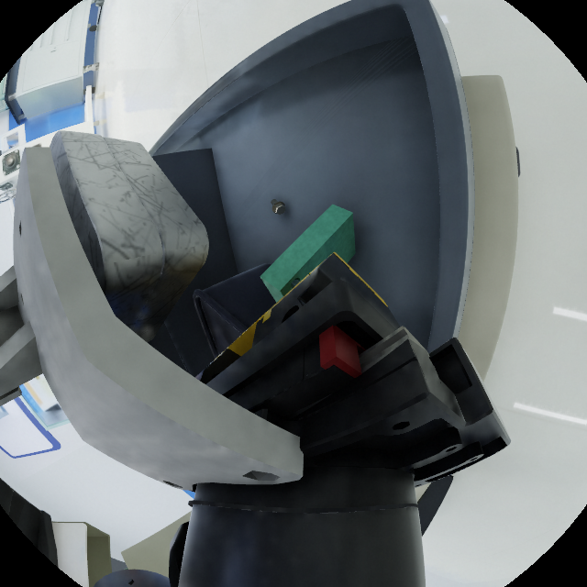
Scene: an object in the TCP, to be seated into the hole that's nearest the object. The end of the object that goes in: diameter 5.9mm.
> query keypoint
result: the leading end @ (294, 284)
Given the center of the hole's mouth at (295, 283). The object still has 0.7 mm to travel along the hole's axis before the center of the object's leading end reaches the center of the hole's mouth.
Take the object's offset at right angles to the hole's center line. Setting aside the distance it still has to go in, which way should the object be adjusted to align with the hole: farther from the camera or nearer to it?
Farther

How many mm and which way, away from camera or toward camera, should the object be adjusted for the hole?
1.8 mm away from the camera.
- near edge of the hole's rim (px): (292, 281)
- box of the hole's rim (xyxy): [290, 277, 300, 289]
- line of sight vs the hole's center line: 60 deg
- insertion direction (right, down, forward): [-0.72, -0.50, 0.48]
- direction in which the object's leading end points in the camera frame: [-0.63, -0.46, 0.63]
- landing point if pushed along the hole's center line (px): (293, 283)
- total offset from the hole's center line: 0.18 cm
